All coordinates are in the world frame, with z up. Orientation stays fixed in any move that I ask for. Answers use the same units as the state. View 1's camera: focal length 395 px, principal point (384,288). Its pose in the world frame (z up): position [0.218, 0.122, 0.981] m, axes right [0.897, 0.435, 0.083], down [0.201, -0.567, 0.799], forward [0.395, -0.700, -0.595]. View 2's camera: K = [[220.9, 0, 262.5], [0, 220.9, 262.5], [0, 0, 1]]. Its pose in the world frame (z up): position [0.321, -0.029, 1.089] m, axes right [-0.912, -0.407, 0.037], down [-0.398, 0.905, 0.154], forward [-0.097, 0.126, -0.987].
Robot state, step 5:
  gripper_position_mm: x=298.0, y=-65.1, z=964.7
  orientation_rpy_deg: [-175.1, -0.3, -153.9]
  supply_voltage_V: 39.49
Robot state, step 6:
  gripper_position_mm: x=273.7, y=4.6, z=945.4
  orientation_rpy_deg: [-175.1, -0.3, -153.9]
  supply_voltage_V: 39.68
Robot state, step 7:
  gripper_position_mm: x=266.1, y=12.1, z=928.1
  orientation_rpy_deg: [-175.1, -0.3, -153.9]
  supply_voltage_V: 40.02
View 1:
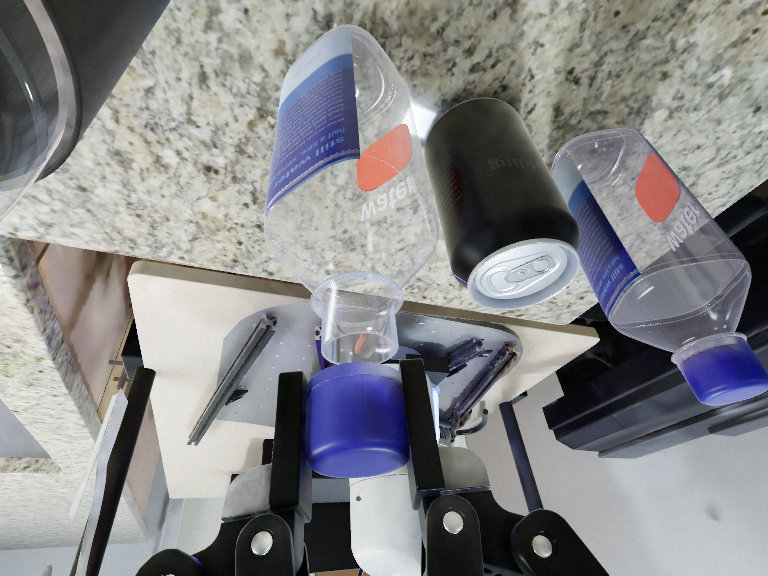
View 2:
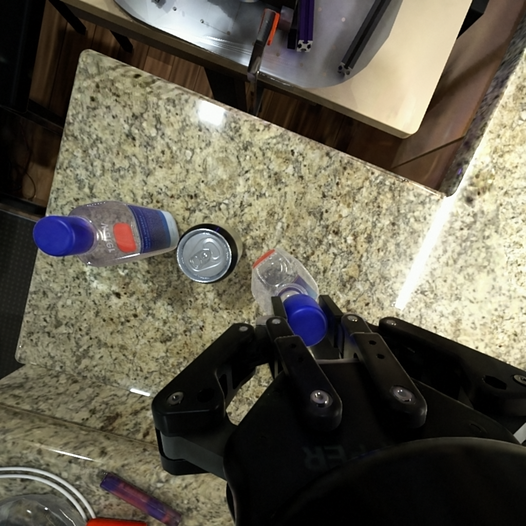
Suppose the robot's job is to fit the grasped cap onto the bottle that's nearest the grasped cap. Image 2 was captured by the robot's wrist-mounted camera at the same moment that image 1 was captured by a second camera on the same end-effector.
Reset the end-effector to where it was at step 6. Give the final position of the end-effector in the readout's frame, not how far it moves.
x=273.7, y=4.6, z=945.4

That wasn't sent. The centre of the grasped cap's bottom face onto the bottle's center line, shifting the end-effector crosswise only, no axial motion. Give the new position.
x=266.9, y=14.0, z=928.1

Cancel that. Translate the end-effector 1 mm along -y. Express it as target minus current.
x=0.0, y=-1.0, z=0.0
